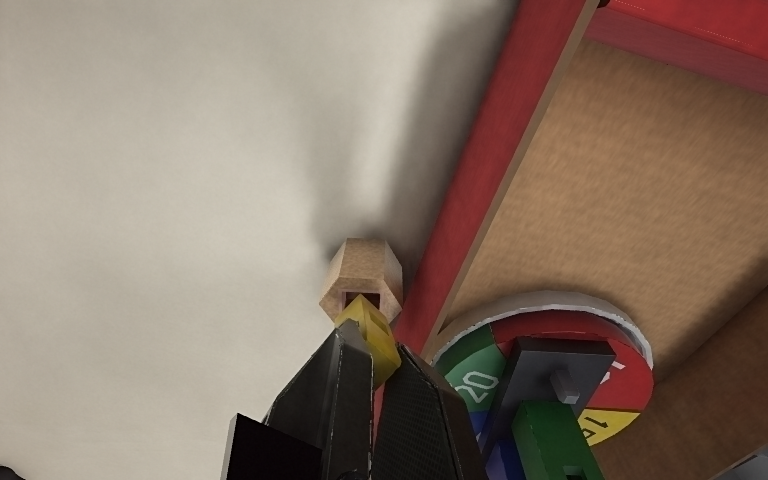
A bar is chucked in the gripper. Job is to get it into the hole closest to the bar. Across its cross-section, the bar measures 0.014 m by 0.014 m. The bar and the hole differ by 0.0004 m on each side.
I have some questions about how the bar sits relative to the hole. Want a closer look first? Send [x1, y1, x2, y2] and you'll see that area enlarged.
[300, 270, 430, 400]
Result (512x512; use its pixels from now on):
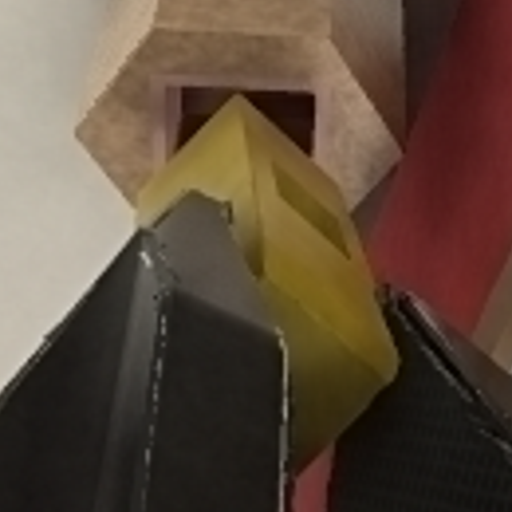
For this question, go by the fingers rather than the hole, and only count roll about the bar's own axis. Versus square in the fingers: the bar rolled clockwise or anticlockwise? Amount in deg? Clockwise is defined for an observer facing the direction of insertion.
Clockwise, 15°
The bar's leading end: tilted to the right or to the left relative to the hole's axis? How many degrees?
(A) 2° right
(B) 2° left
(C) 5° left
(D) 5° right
C
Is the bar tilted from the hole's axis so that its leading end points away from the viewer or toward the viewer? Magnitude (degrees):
Away, 26°
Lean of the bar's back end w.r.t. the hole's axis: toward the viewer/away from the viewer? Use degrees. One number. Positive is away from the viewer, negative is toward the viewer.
-26
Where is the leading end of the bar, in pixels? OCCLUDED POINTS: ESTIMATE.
(238, 190)
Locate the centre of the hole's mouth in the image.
(239, 145)
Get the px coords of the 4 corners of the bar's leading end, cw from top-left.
(237, 90), (340, 185), (240, 288), (134, 195)
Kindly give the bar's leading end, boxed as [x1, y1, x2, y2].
[134, 90, 340, 288]
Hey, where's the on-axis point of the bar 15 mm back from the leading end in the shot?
(247, 252)
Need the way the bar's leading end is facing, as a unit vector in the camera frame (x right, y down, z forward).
[-0.12, -0.12, 0.99]
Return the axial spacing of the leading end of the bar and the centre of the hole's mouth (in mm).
6.0 mm
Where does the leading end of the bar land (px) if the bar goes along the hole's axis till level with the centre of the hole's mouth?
(243, 147)
